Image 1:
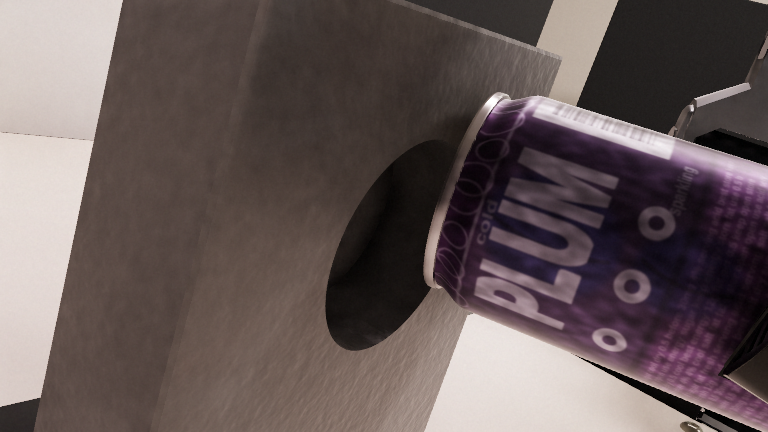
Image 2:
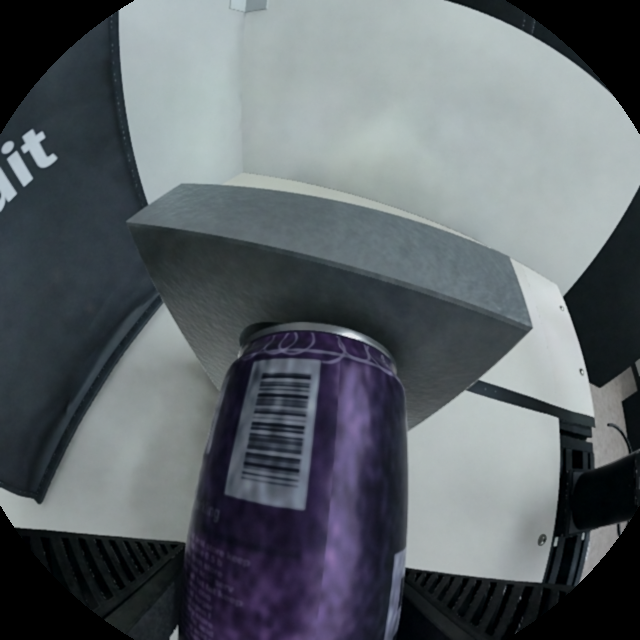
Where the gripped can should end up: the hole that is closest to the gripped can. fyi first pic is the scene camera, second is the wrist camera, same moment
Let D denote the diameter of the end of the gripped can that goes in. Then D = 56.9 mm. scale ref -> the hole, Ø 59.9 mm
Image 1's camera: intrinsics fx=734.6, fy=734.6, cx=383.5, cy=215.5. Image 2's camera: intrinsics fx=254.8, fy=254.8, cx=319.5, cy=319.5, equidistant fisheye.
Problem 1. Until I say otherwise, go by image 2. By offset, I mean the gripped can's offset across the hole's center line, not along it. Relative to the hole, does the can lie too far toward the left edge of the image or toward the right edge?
It lies too far toward the right edge.
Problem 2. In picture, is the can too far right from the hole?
Yes
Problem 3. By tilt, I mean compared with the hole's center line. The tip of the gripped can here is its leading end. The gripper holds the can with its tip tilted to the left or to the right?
The tip is tilted to the left.
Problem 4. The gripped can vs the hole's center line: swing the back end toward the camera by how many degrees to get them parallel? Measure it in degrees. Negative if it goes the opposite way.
-4
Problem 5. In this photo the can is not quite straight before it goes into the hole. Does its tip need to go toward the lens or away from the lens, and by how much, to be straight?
Toward the lens, 4°
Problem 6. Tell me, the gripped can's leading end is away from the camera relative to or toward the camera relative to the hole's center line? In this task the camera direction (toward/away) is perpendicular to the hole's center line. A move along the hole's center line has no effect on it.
Toward
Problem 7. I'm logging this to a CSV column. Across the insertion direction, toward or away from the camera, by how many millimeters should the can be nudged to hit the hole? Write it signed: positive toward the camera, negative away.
-20.0
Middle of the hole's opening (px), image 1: (402, 247)
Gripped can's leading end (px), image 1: (462, 189)
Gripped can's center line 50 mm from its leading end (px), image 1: (656, 259)
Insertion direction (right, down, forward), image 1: [-0.78, -0.39, 0.48]
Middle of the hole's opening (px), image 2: (303, 370)
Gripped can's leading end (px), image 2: (316, 369)
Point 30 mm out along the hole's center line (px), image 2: (275, 435)
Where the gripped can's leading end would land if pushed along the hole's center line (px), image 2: (323, 352)
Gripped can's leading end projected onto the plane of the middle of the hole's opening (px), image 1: (439, 179)
